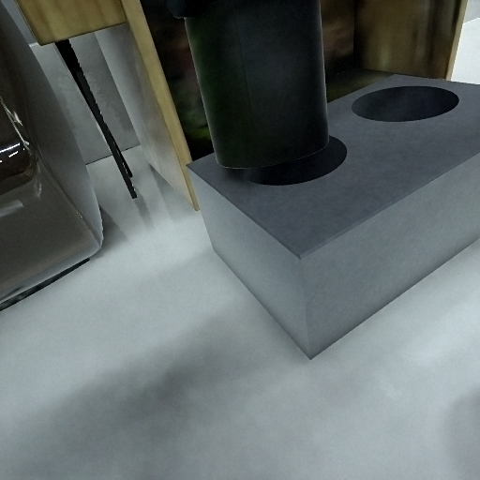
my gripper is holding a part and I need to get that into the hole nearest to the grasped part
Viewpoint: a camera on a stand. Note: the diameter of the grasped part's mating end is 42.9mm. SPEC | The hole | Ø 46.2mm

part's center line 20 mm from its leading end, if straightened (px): (264, 96)
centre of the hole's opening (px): (289, 155)
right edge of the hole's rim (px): (346, 146)
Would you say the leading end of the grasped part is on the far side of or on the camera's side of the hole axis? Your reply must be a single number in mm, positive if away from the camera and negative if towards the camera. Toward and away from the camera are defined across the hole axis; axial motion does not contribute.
-9.8
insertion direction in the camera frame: [0.19, 0.75, 0.63]
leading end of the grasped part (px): (271, 150)
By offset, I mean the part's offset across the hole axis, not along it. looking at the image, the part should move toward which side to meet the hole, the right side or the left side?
the right side
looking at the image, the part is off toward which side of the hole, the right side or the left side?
the left side
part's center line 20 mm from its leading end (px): (263, 94)
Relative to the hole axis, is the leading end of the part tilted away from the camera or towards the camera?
towards
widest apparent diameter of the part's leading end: 114 px
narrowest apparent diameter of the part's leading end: 26 px
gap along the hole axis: 8.0 mm
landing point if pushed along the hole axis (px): (274, 169)
